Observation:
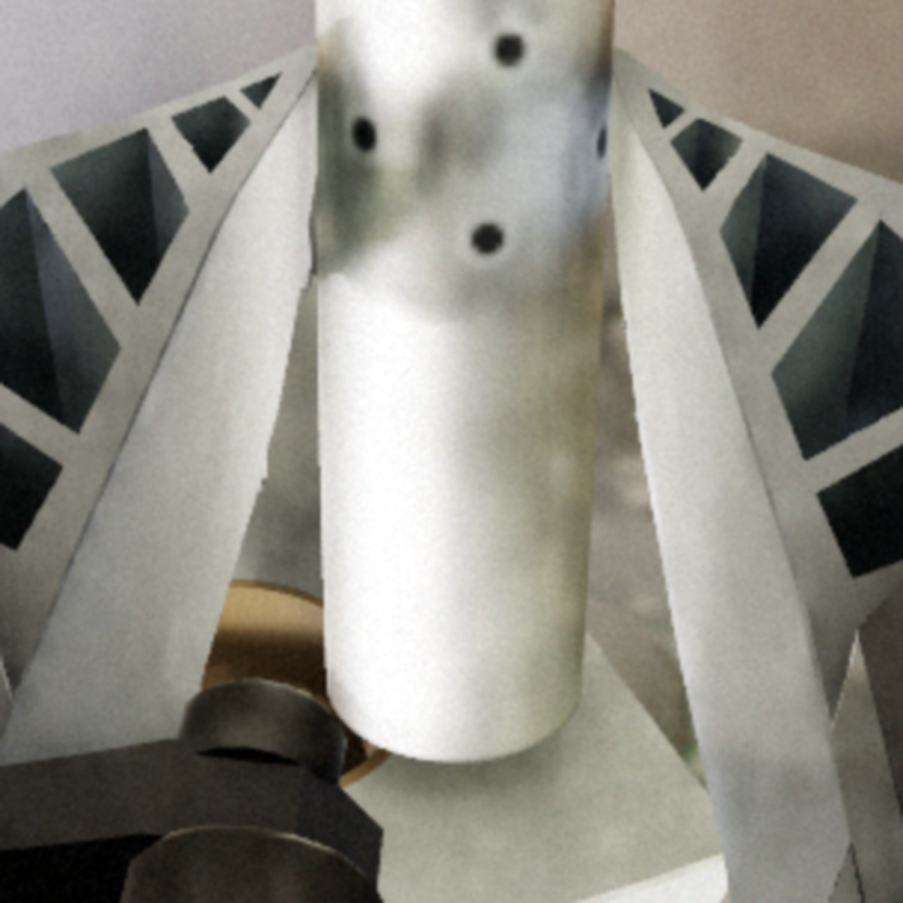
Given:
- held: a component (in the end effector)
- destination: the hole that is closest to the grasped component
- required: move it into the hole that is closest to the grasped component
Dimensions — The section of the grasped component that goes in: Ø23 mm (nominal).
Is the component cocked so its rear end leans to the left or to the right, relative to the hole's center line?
left
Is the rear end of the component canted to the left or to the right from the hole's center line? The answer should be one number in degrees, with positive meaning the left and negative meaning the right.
13
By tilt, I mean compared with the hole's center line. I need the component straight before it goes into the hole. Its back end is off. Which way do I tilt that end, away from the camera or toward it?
Toward the camera.
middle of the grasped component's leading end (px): (454, 685)
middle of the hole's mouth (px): (259, 682)
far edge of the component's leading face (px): (471, 617)
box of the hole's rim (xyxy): [121, 587, 393, 787]
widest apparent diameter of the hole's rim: 276 px
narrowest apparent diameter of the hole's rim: 194 px
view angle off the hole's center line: 40 deg
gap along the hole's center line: 0.5 cm
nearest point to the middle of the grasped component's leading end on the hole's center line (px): (266, 649)
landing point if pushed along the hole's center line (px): (442, 718)
